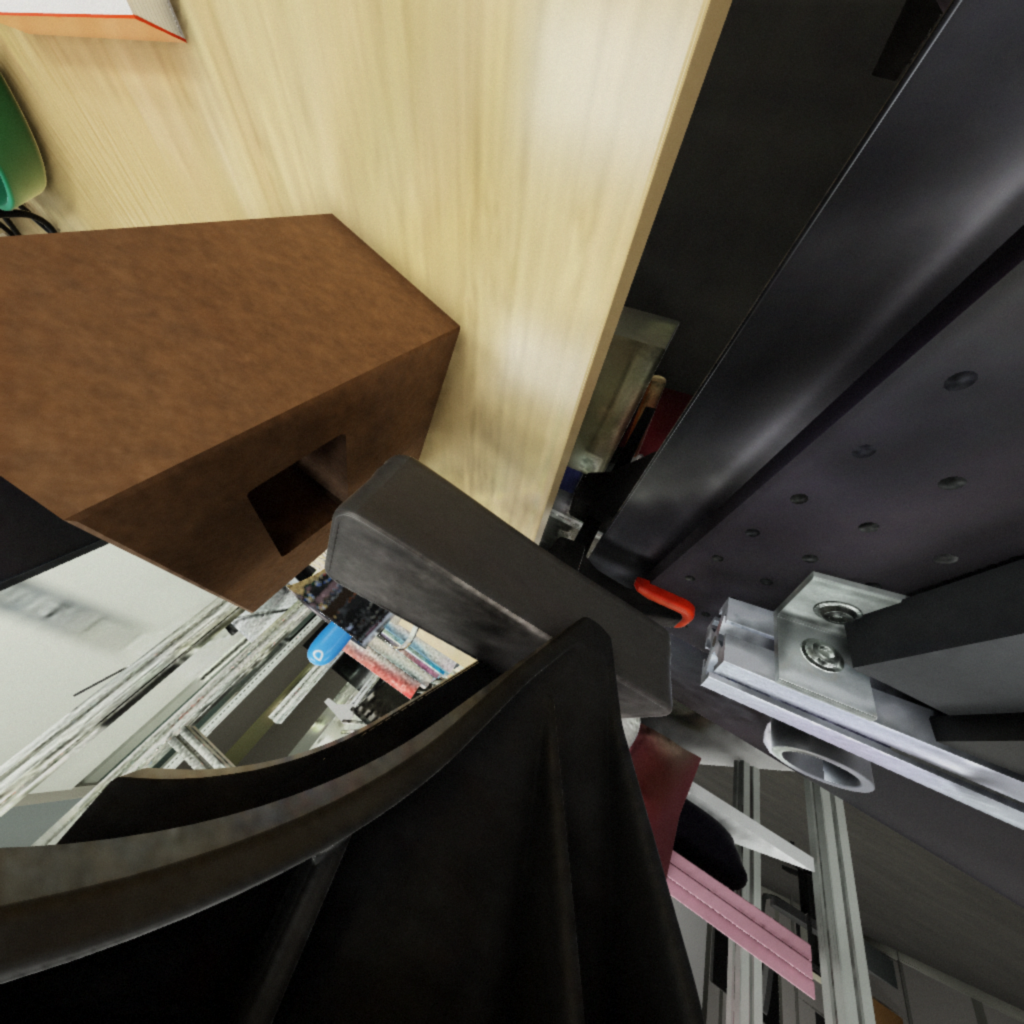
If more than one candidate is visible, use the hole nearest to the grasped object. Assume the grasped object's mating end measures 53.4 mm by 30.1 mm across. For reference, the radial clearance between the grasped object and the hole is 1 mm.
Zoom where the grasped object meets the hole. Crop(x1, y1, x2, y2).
crop(130, 290, 700, 860)
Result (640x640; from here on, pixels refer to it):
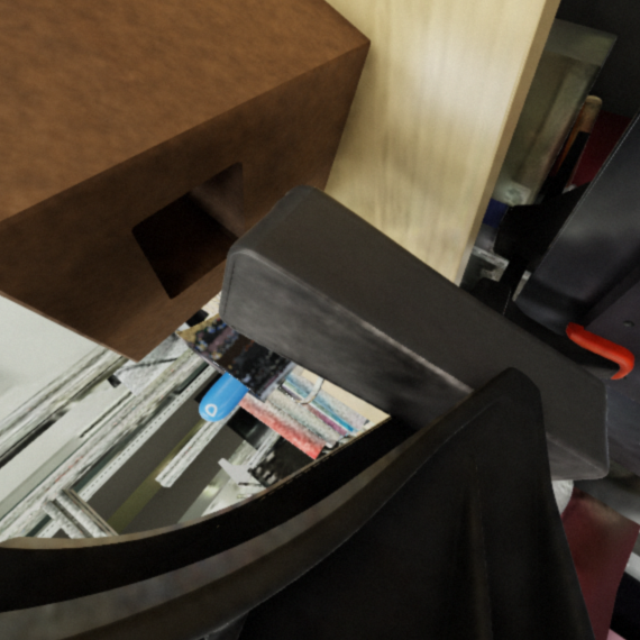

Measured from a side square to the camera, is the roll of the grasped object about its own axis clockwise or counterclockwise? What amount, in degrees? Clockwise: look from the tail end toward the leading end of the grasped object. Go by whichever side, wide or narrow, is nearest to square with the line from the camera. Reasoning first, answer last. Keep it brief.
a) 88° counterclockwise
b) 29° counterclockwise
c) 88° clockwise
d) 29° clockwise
Across its leading end, its midline runs from (216, 285) to (281, 222)
Square to the camera, that would run from (220, 291) to (281, 213)
So it's rolled about 29° clockwise
=> d

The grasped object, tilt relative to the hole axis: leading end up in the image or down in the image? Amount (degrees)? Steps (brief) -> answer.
Leading end at (252, 250)
50 mm back along its center line: (385, 333)
If it were straight, that would be at (377, 348)
The difference has a component of 17.4 px up in the image
At about 3.16 px/mm, that's 17.4 / 3.16 = 5.5 mm
Its tail end leans asin(5.5 / 50) = 6° that way, so its leading end points down in the image
=> 6° down

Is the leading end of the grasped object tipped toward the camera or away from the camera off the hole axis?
Toward

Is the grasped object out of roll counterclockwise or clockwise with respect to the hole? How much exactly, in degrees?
9° clockwise

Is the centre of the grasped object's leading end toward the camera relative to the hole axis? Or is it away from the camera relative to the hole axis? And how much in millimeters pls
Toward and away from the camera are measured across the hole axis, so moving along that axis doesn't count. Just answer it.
4.6 mm toward

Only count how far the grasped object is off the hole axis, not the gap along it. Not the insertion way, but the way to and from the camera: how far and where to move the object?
4.6 mm farther from the camera
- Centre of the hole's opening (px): (203, 239)
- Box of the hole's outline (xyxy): [136, 161, 245, 296]
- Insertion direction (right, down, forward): [-0.77, -0.63, -0.08]
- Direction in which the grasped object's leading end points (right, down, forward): [-0.81, -0.56, -0.17]

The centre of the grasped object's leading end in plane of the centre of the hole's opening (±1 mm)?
No
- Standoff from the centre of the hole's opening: 14.5 mm
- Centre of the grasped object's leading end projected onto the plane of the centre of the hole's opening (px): (213, 221)
